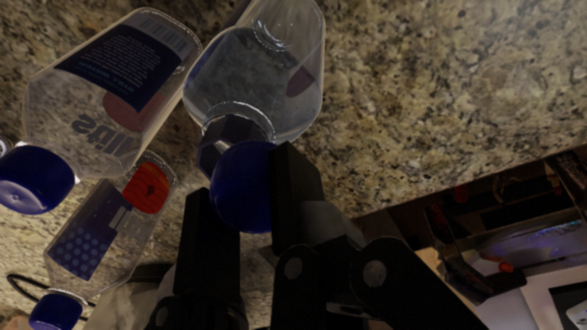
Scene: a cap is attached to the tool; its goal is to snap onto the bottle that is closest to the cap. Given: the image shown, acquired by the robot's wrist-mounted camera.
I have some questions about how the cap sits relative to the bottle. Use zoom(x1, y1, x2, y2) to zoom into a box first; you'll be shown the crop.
zoom(150, 30, 410, 290)
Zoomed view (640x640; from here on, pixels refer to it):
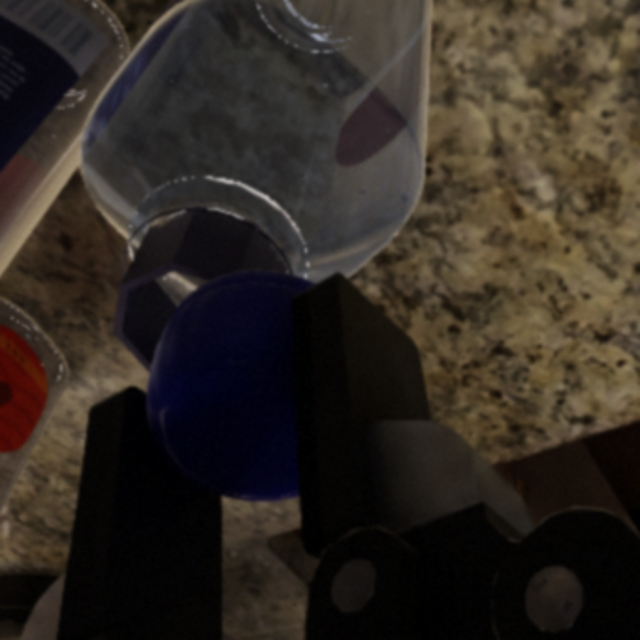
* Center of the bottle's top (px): (191,330)
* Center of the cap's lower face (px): (268,348)
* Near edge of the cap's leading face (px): (296,270)
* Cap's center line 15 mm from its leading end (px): (255,414)
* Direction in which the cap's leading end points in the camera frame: [0.04, -0.60, 0.80]
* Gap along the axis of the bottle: 4.6 mm
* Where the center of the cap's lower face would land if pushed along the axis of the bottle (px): (273,330)
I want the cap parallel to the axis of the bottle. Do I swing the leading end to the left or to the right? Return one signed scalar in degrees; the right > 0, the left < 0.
2
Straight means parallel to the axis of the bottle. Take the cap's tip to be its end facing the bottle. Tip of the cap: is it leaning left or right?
Left.
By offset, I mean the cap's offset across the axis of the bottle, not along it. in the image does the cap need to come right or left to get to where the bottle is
left
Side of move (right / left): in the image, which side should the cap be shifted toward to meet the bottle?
Left
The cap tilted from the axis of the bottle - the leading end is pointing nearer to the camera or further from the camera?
Further
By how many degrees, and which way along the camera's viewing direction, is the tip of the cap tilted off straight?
3° away from the camera
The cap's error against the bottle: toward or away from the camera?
Toward
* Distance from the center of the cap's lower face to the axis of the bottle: 13.5 mm
